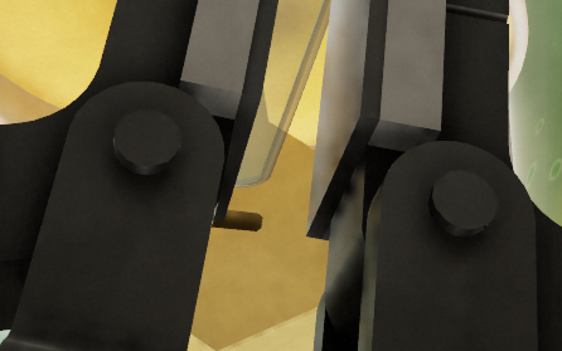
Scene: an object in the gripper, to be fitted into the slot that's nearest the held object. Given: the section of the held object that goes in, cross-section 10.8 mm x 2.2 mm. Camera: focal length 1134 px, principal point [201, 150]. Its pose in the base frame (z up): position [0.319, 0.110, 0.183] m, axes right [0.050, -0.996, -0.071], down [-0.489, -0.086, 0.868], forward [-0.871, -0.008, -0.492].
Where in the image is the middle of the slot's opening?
[226, 219]
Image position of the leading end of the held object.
[231, 184]
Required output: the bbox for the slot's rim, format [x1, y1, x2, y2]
[191, 207, 262, 231]
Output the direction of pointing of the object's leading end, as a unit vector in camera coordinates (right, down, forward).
[-0.12, 0.46, 0.88]
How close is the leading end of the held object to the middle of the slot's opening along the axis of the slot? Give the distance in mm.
16 mm
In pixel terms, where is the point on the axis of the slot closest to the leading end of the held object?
[233, 176]
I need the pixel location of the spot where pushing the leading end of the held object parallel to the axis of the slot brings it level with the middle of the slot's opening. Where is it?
[224, 227]
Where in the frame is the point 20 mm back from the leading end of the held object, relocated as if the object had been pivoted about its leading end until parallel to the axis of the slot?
[241, 119]
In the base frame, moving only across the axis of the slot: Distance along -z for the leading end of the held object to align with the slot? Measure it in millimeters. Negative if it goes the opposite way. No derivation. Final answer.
2
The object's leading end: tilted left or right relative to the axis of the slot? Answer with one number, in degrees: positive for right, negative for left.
-4
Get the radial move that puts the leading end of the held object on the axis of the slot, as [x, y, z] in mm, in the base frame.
[0.0, -0.3, -1.6]
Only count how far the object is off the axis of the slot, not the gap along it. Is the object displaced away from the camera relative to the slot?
No
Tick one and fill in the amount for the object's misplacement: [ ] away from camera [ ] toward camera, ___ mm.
Toward camera, 2 mm
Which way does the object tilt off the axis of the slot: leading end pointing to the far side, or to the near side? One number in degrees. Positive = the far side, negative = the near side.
1
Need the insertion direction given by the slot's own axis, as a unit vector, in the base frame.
[-1.00, 0.00, 0.00]
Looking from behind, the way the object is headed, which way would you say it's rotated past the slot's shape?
Counterclockwise.
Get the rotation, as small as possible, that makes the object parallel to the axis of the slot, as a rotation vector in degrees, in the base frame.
[0, 2, 4]
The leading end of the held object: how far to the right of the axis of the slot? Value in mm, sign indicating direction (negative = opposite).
0
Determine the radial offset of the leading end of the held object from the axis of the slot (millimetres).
2
